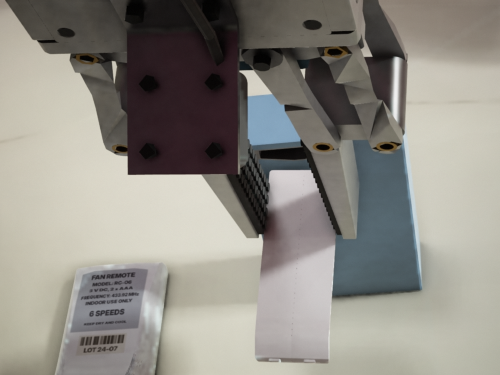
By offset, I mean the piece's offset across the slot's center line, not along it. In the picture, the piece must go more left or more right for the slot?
More left

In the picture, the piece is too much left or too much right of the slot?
Too much right

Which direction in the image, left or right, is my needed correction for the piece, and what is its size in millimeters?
Left, 2.7 mm

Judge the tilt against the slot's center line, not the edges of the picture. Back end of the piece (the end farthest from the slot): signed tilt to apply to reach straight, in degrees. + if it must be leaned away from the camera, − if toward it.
-21°

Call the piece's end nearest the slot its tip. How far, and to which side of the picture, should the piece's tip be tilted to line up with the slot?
2° to the left
